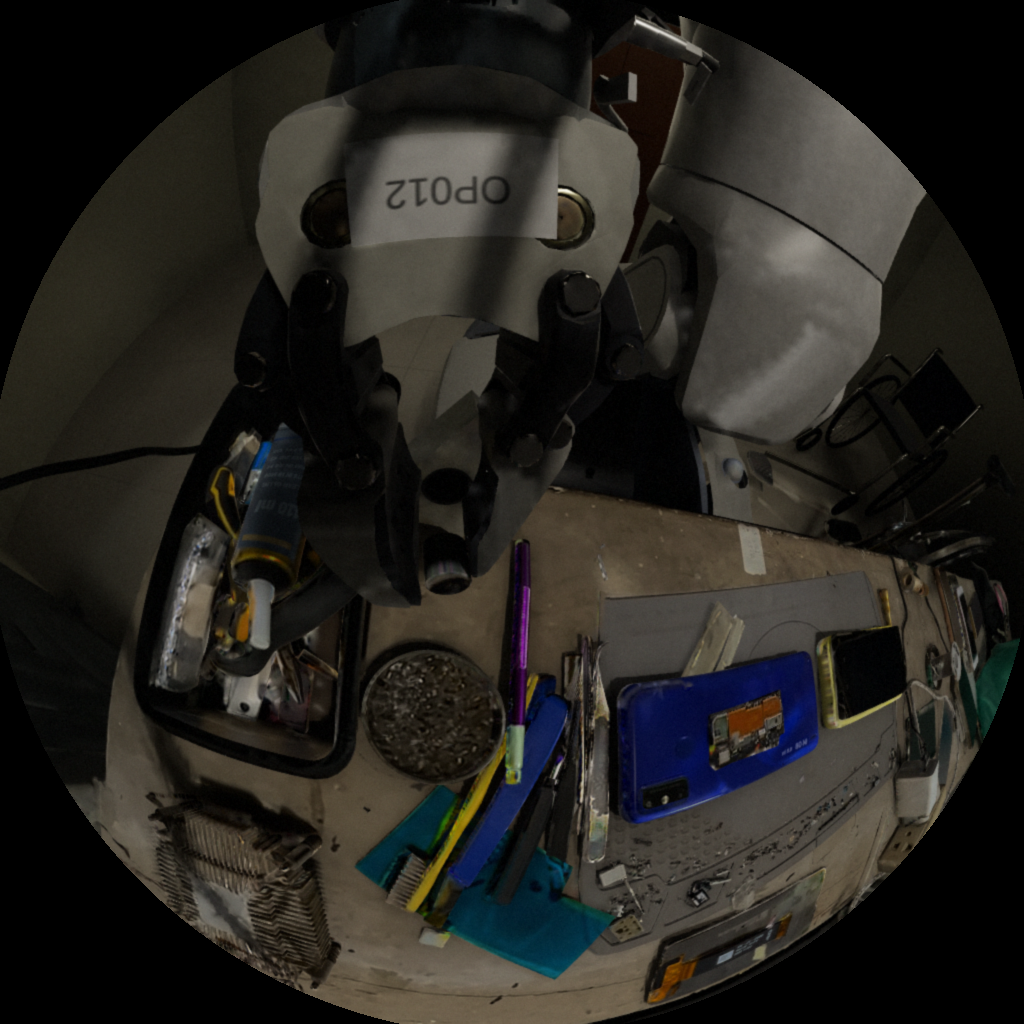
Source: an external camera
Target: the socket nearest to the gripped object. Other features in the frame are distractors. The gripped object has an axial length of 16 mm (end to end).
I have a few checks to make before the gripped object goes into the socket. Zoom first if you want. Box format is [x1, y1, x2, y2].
[320, 420, 550, 650]
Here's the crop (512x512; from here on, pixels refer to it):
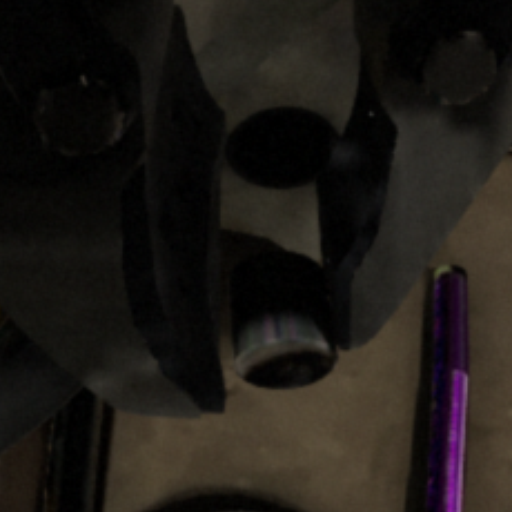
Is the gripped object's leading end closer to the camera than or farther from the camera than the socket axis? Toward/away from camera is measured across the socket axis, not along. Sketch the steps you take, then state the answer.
Leading end at (275, 277), socket at (283, 149)
Gap along the axis ≈ 33.8 mm
Pushed straight in, it lands at (264, 135)
Its miss has a component of 16.1 px closer to the camera
Scale that way ≈ 4.27 px/mm
Offset = 16.1 / 4.27 = 3.8 mm
Answer: Closer
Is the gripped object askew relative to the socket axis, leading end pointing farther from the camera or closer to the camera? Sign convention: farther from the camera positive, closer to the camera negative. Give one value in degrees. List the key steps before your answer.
Leading end at (275, 277)
10 mm back along its center line: (281, 332)
If it were straight, that would be at (280, 330)
The difference has a component of 1.9 px farther from the camera
At about 4.29 px/mm, that's 1.9 / 4.29 = 0.4 mm
Its rear end leans asin(0.4 / 10) = 2° that way, so its leading end points closer to the camera
Answer: -2
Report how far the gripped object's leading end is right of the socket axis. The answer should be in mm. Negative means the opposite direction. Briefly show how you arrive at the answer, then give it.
Leading end at (275, 277), socket at (283, 149)
Gap along the axis ≈ 33.8 mm
Pushed straight in, it lands at (264, 135)
Its miss has a component of 18.5 px left
Scale that way ≈ 5.5 px/mm
Offset = 18.5 / 5.5 = 3.4 mm
Answer: -3.4
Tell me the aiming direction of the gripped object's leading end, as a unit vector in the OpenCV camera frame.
[-0.19, -0.72, 0.67]
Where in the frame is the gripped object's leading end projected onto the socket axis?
(299, 291)
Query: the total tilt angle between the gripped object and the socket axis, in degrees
3 degrees
